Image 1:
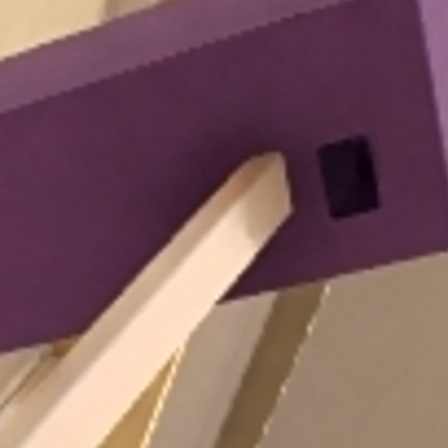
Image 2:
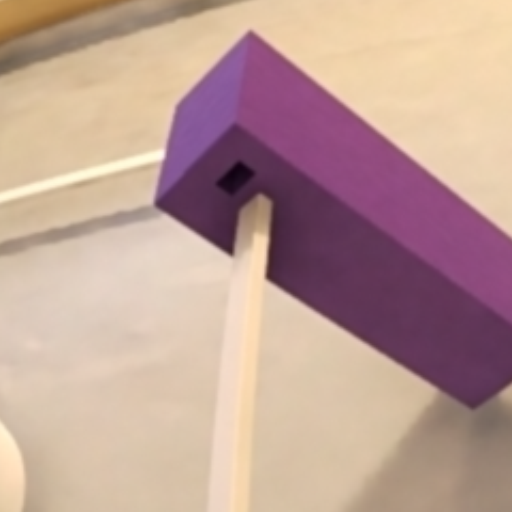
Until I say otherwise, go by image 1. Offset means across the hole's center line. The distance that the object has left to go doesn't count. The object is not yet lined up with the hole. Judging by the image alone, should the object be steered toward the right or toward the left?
Toward the right
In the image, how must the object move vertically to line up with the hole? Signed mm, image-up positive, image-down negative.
+1.8 mm
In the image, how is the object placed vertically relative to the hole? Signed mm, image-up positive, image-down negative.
-1.8 mm
